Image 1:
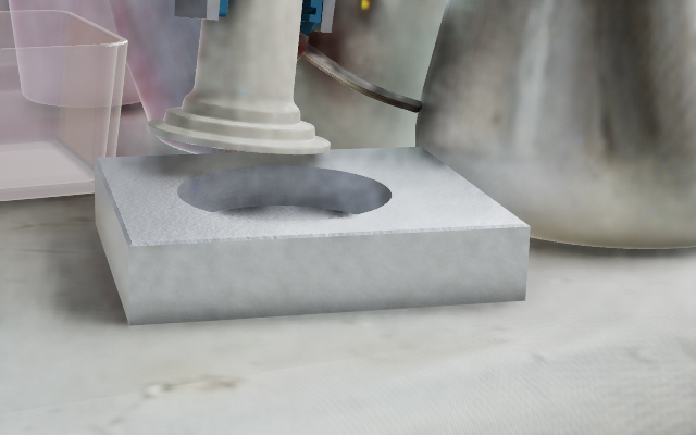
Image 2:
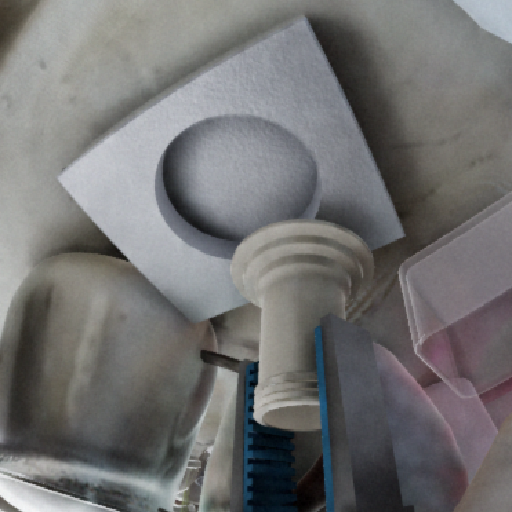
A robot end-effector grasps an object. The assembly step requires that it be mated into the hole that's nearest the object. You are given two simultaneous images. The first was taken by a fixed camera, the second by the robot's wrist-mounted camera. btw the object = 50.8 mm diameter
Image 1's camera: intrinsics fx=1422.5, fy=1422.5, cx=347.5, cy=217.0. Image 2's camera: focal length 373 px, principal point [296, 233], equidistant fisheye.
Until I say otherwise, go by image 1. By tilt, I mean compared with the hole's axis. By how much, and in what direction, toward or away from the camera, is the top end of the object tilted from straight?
6° away from the camera

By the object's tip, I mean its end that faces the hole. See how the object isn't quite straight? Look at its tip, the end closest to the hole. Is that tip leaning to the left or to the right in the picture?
Left

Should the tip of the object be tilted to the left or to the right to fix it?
The tip should be tilted to the right.

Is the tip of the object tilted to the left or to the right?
The tip is tilted to the left.

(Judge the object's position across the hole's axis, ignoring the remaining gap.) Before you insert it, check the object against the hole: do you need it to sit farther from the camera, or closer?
Closer

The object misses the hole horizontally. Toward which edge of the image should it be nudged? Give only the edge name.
right

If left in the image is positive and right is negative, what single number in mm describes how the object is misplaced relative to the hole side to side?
+12.4 mm
